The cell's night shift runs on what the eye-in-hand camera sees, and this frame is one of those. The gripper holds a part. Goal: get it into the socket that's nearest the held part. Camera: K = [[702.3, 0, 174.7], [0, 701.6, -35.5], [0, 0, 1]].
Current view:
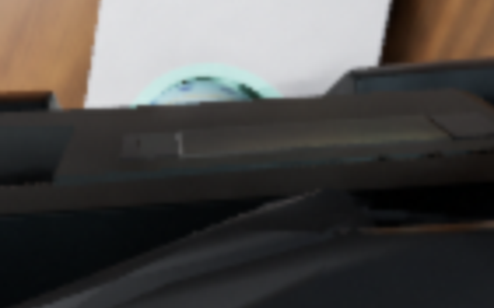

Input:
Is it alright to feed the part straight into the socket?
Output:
Not yet. Swing the part's tail end 6 degrees left, pivoting on its leading end. Shift the part 2.0 mm right and 1.4 mm away from the camera. Then guide it straight in.
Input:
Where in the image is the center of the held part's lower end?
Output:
(202, 153)
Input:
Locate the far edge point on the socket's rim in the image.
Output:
(195, 229)
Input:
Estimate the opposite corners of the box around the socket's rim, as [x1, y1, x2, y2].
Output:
[132, 76, 291, 231]
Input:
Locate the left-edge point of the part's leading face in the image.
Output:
(128, 139)
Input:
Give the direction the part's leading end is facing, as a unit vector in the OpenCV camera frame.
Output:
[0.01, -0.10, 1.00]
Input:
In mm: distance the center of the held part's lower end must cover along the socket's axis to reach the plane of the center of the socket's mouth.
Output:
4.1 mm
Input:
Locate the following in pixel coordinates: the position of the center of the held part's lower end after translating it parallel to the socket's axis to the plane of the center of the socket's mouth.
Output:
(203, 147)
